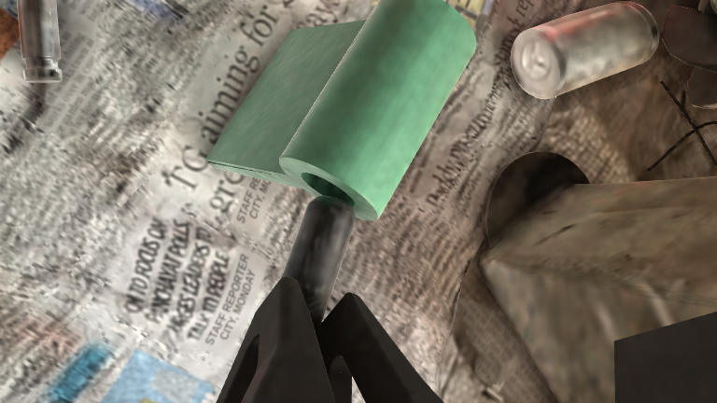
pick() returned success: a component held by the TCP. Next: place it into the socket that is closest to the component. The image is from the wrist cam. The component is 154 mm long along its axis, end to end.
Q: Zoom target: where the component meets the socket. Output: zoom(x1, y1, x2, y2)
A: zoom(220, 140, 400, 320)
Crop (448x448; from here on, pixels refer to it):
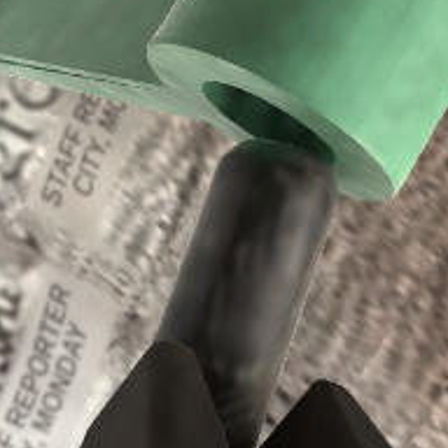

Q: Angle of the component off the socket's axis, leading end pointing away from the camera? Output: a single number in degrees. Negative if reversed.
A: 8

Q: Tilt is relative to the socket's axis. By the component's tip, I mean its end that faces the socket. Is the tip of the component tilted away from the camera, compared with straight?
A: Yes

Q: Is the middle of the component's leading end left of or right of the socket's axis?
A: Right

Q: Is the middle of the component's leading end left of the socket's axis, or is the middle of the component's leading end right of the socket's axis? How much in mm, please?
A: 3 mm right

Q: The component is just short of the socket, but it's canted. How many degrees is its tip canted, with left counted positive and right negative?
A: +11°

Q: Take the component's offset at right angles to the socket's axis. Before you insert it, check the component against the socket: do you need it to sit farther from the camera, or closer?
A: Closer

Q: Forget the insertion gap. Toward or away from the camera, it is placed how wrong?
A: Too far away from the camera
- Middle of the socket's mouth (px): (269, 125)
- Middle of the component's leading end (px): (285, 160)
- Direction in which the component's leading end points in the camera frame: [0.30, -0.88, 0.36]
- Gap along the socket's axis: 1 mm
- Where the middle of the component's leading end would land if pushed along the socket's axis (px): (291, 150)
